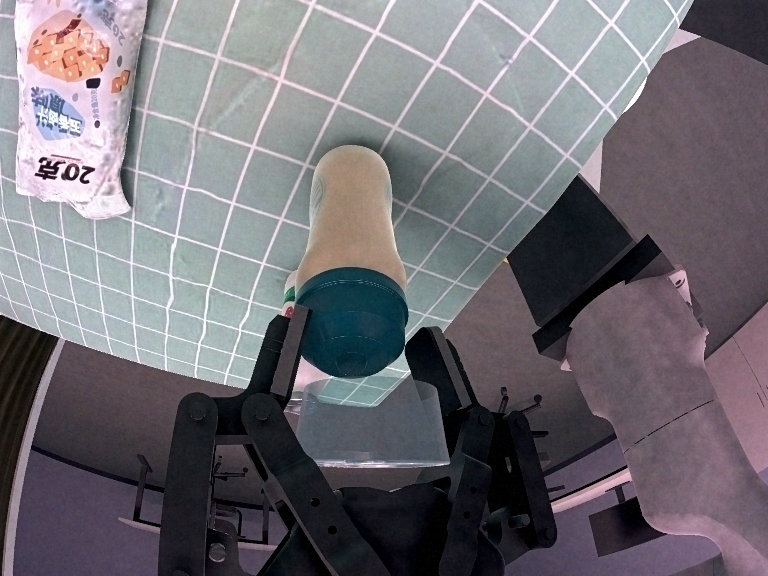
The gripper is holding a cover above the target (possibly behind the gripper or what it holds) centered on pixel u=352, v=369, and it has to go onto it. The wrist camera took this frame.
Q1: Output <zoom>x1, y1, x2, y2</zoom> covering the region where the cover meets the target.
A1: <zoom>290, 290, 510, 510</zoom>
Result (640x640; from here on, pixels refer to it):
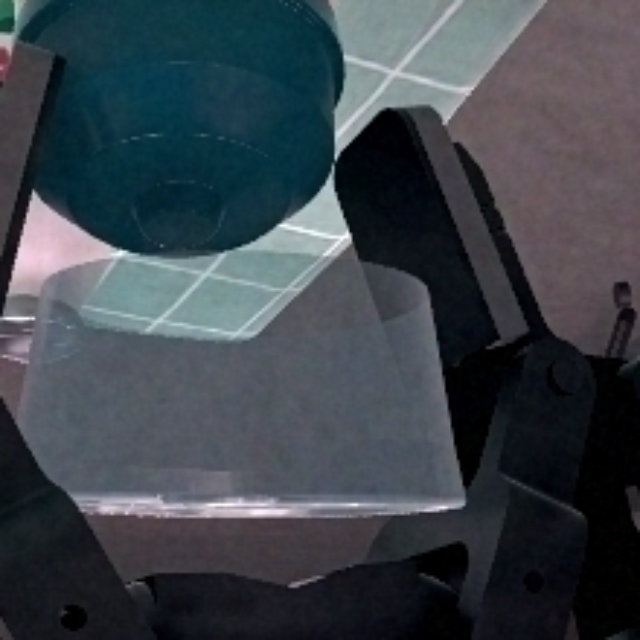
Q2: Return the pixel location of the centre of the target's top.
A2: [180, 230]
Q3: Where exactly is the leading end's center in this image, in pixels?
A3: [234, 301]
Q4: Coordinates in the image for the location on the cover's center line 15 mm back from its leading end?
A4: [233, 420]
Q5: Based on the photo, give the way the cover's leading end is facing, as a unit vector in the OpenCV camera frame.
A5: [-0.01, -0.87, 0.49]
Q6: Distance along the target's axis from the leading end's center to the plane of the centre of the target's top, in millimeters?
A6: 10.7 mm
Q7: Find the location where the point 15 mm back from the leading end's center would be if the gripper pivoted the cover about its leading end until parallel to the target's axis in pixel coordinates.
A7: [242, 412]
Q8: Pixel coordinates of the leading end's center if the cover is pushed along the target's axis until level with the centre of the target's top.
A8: [229, 228]
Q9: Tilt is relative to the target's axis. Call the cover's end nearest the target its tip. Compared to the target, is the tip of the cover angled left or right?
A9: Right.
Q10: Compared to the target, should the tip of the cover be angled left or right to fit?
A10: Left.
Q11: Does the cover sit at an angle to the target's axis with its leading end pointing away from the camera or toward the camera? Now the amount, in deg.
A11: 15 degrees toward
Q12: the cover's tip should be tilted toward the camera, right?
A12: no
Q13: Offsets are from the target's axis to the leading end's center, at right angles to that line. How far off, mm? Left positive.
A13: -6.4 mm
